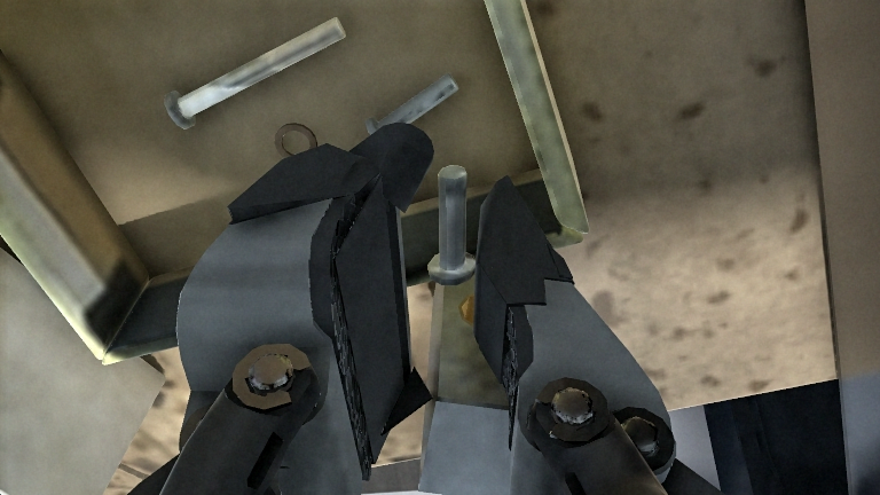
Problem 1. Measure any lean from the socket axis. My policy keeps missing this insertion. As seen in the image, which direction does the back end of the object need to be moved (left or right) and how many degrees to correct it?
Right, 7.8 degrees

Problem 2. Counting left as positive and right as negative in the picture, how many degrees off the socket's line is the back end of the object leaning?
7.8°

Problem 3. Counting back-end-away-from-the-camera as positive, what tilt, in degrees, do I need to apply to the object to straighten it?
6.7 degrees

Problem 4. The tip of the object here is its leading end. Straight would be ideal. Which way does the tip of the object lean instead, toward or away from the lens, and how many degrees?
Away from the lens, 6.7°

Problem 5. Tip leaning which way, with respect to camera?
Away from the camera.

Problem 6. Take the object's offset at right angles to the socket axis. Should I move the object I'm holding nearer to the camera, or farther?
I should move it farther.

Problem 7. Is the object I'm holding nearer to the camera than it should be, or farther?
It's nearer than it should be.

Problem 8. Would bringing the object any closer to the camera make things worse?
Yes

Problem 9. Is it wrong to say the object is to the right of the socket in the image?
Yes
